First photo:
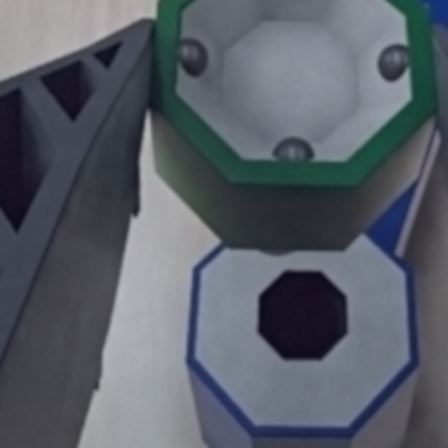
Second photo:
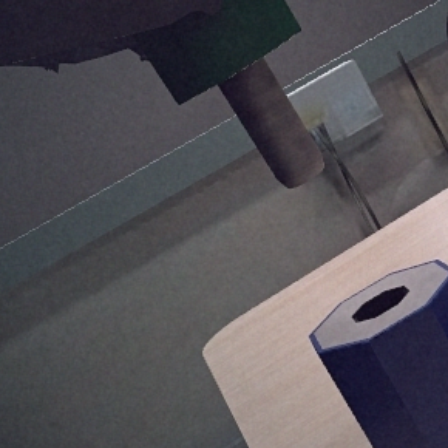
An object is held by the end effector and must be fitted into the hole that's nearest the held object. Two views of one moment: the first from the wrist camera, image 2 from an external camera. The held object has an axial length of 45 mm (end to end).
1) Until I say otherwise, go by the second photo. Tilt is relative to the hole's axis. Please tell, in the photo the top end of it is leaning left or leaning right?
left
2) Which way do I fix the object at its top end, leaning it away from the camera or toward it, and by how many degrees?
Away from the camera, 4°
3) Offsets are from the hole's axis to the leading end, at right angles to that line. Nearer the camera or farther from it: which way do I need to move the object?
Nearer the camera.
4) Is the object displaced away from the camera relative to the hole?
Yes
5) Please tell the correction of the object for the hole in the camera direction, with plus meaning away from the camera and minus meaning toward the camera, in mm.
-3.4 mm
